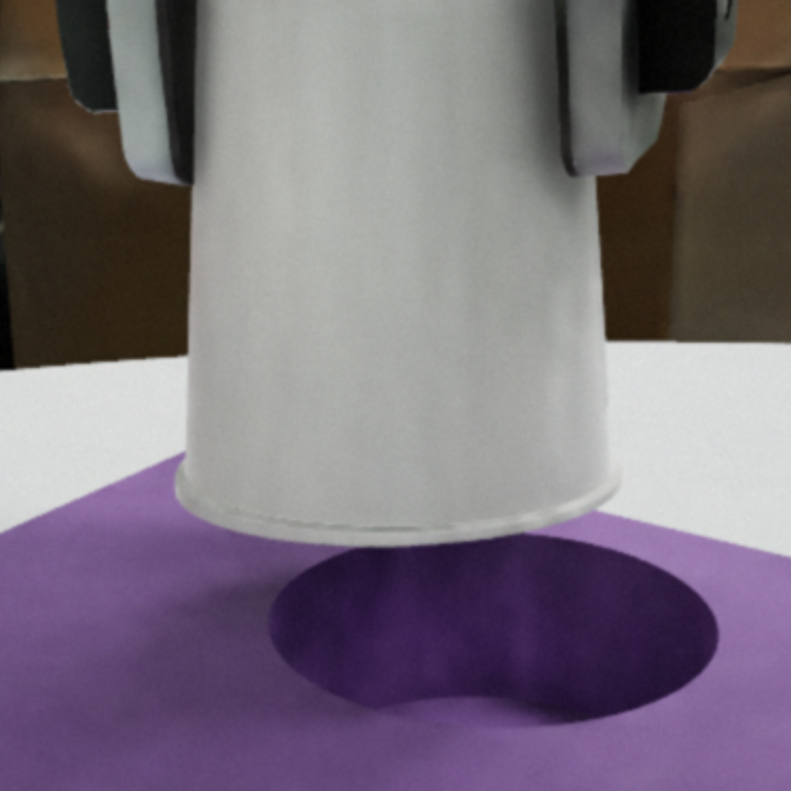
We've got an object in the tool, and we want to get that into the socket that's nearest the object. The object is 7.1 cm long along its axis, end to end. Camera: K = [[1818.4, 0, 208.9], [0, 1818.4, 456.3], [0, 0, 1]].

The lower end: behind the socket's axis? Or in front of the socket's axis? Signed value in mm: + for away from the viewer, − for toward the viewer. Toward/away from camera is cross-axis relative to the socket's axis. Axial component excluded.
-2.0
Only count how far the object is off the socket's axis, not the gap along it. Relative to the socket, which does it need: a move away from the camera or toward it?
away
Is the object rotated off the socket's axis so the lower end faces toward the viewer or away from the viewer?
toward
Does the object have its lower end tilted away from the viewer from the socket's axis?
no
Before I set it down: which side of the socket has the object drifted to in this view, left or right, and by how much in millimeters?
Left, 10.0 millimeters
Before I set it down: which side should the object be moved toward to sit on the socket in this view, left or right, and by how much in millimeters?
Right, 10.0 millimeters
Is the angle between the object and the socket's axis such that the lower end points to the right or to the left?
right
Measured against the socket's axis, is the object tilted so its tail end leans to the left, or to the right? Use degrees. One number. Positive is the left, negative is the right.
+2.2
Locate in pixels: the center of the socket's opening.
(490, 618)
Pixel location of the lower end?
(396, 489)
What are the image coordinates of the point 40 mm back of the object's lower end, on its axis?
(386, 97)
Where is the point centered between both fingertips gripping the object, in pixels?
(395, 180)
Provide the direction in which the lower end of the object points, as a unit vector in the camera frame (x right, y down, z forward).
[0.05, 0.97, 0.24]
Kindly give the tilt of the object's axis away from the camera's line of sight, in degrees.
74.8 deg
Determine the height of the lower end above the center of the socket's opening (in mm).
15.2 mm
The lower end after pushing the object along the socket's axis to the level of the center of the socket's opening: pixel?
(395, 622)
